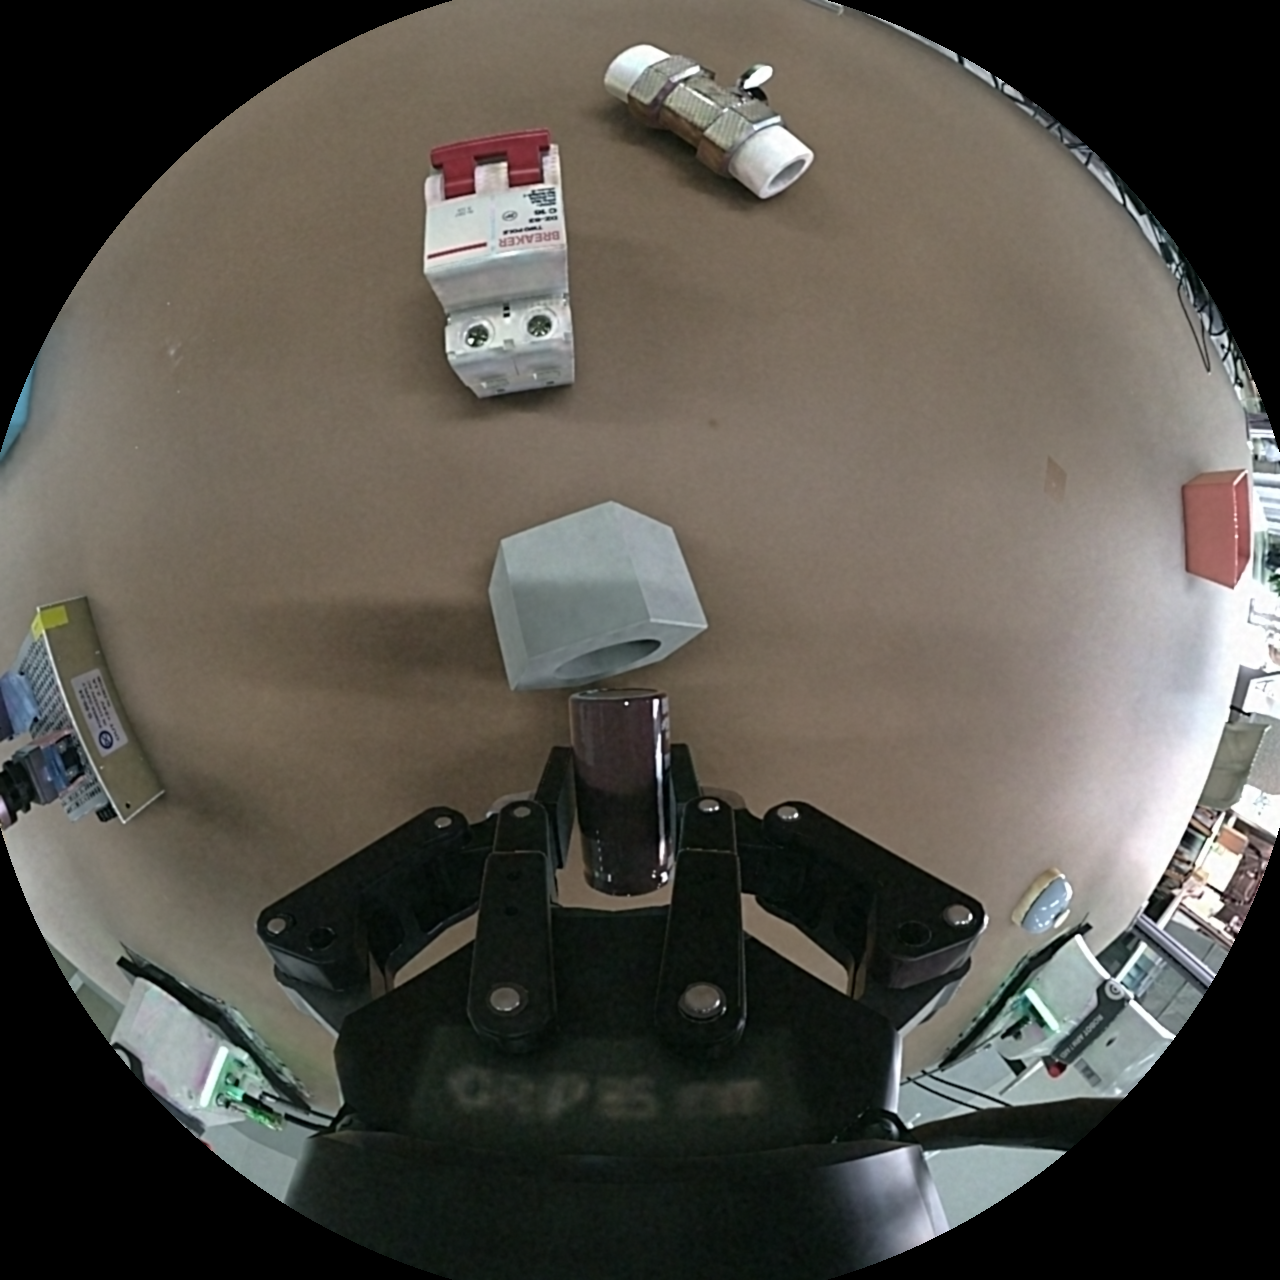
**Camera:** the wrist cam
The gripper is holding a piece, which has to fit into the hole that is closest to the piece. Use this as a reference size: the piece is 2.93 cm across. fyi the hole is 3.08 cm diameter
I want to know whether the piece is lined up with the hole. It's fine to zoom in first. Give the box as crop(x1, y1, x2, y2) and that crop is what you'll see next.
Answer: crop(450, 540, 860, 950)
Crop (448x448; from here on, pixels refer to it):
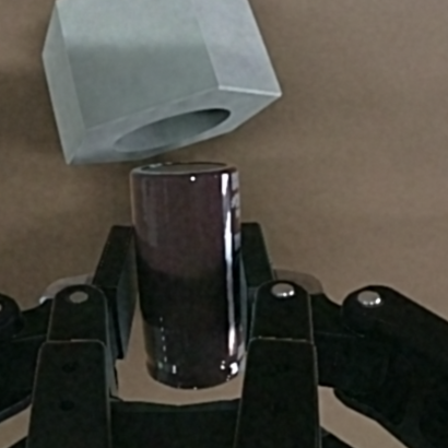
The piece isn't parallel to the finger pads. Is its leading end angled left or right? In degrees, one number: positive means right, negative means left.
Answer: -2
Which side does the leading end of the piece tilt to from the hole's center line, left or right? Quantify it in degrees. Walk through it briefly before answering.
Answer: Leading end at (183, 167)
50 mm back along its center line: (193, 336)
If it were straight, that would be at (238, 342)
The difference has a component of 43.0 px left
At about 3.6 px/mm, that's 43.0 / 3.6 = 11.9 mm
Its back end leans asin(11.9 / 50) = 14° that way, so its leading end points right
=> Right, 14°
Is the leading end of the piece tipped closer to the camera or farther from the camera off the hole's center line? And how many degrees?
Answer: Closer, 14°
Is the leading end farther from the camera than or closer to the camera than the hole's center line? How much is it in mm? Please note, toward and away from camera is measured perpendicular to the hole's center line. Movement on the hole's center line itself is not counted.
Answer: Farther, 12.5 mm
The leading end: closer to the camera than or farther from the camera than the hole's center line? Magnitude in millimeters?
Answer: Farther, 12.5 mm
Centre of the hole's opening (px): (172, 131)
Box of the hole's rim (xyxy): [112, 108, 230, 151]
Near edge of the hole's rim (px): (167, 117)
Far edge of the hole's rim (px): (175, 142)
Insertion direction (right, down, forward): [-0.30, -0.93, 0.23]
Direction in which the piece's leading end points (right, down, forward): [-0.05, -1.00, 0.00]
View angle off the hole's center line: 78°
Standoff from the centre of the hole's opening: 7.7 mm
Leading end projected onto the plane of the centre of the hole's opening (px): (175, 140)
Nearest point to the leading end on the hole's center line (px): (180, 160)
